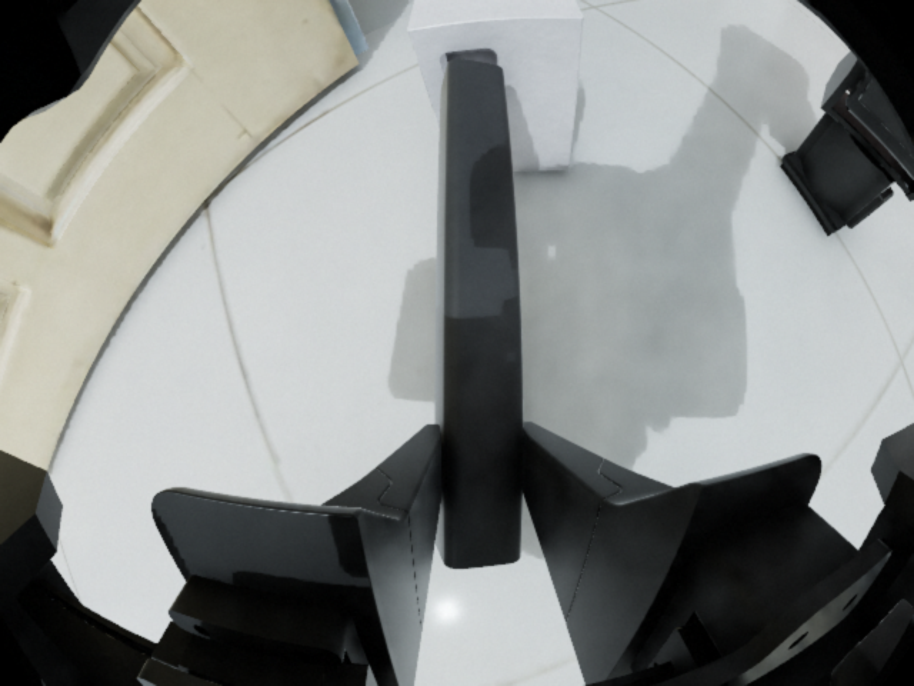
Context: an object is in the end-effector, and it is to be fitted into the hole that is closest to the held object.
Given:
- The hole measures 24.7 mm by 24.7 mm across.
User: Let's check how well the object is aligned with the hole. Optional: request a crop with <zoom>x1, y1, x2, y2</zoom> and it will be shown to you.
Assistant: <zoom>410, 0, 680, 270</zoom>
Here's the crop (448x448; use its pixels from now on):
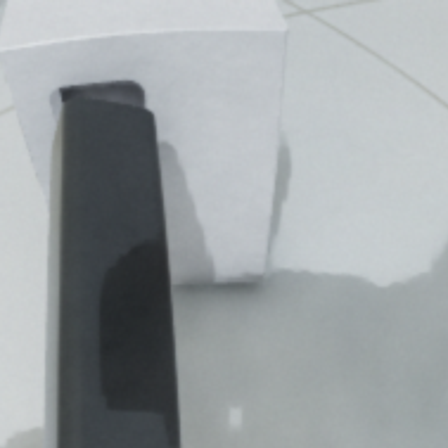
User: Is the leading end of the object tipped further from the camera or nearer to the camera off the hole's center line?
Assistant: Nearer
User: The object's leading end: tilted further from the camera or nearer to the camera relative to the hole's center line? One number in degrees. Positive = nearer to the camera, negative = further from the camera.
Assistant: 4
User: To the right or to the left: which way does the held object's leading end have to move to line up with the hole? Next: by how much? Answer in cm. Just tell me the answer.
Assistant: 0.02 cm left
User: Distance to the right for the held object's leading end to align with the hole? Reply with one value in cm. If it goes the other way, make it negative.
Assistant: -0.02
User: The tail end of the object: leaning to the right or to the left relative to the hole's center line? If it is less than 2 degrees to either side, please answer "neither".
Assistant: neither
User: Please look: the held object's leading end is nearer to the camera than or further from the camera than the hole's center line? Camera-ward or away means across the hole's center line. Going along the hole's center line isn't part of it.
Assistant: Nearer
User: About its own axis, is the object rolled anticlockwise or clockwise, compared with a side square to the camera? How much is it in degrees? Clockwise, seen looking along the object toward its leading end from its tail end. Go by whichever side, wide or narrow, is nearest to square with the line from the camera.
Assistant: 15 degrees clockwise
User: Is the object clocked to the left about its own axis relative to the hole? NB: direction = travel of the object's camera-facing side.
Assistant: No
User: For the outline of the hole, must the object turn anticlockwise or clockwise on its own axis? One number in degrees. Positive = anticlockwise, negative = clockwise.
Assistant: 21
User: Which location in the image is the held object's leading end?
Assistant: (101, 132)
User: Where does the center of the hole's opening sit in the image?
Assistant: (100, 118)
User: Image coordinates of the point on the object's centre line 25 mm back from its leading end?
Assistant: (103, 202)
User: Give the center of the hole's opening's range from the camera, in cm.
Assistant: 18.1 cm
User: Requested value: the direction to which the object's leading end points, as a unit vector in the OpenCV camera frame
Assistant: [0.00, -0.99, 0.15]
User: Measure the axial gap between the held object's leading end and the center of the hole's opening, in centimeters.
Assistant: 1.53
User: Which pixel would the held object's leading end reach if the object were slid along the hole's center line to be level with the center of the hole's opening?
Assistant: (101, 100)
